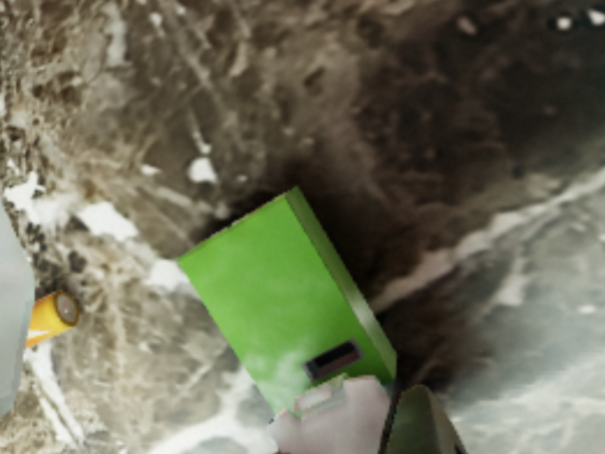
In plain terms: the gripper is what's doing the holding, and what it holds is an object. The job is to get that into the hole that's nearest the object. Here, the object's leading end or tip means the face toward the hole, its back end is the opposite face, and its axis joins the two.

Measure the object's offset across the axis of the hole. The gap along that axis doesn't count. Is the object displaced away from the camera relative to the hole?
Yes
